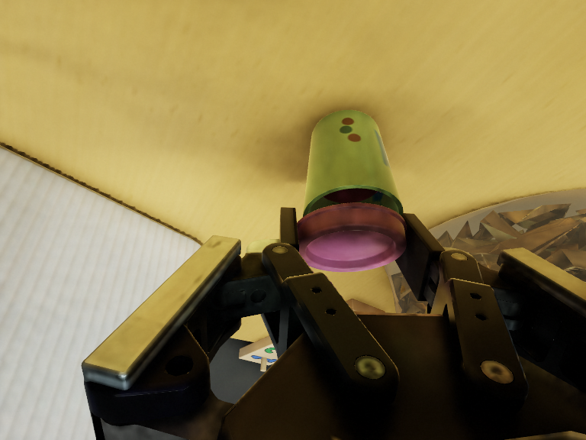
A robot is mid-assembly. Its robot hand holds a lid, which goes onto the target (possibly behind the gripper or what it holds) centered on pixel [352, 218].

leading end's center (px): (348, 232)
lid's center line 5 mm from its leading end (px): (349, 242)
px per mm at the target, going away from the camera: 1.3
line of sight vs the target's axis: 53 degrees
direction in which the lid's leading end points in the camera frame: [0.00, -0.87, 0.50]
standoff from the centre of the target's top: 0.008 m
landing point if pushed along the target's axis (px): (347, 218)
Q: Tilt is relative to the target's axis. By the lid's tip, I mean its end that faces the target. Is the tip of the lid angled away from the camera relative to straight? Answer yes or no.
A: no
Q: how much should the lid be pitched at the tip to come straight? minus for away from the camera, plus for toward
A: -7°
